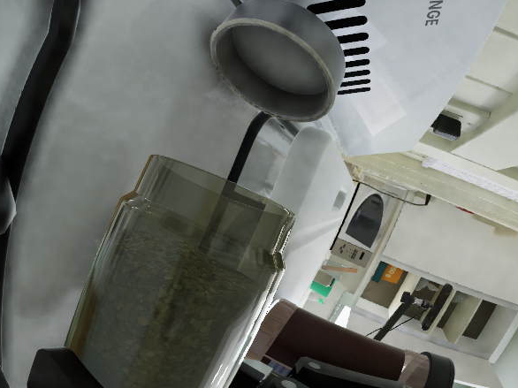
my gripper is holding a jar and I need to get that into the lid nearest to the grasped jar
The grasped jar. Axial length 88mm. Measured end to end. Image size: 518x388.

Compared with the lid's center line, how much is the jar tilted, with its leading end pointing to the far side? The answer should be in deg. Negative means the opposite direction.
-3.6
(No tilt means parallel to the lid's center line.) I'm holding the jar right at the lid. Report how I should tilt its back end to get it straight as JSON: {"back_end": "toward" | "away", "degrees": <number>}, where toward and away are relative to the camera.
{"back_end": "toward", "degrees": 3.6}
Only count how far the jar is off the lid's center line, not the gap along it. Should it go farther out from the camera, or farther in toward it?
Farther out from the camera, 4.7 mm.
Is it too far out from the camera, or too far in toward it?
Too far in toward the camera, 4.7 mm.
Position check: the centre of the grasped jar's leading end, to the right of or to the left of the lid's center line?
Right
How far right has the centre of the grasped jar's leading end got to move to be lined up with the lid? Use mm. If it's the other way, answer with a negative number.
-5.8
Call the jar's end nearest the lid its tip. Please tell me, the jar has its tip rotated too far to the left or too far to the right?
Too far to the left.
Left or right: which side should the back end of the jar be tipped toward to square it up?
Left
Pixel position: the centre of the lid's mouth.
(268, 77)
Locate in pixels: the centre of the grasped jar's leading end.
(222, 188)
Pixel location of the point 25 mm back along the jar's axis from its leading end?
(184, 276)
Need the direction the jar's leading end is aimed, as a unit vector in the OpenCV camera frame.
[0.38, -0.88, 0.29]
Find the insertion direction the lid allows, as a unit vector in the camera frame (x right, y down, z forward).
[0.51, -0.79, 0.34]
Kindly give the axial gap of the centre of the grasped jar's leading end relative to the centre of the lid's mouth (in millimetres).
38.9
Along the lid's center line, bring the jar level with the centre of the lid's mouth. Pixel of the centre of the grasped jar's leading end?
(288, 79)
